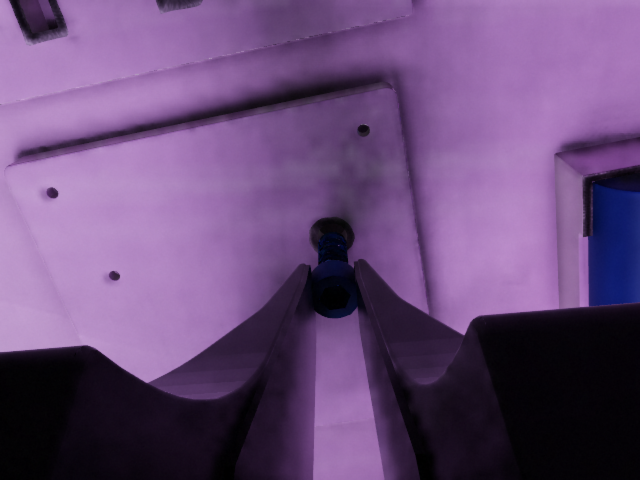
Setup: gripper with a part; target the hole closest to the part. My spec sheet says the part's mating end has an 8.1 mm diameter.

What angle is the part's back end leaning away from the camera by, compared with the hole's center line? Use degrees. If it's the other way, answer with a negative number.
+2.4

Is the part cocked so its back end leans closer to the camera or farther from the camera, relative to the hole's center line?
Farther

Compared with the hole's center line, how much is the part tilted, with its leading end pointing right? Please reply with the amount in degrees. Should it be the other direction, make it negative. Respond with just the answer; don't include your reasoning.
-0.6

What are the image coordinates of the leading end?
(332, 243)

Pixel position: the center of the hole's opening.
(332, 237)

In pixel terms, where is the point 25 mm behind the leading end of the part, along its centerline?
(334, 290)

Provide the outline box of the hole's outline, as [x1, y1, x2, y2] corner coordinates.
[317, 223, 347, 250]

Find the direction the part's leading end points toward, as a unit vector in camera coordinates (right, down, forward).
[0.00, -0.46, 0.89]

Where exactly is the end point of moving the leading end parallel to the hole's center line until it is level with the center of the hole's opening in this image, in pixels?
(332, 238)

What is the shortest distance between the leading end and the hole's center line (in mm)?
0.3 mm
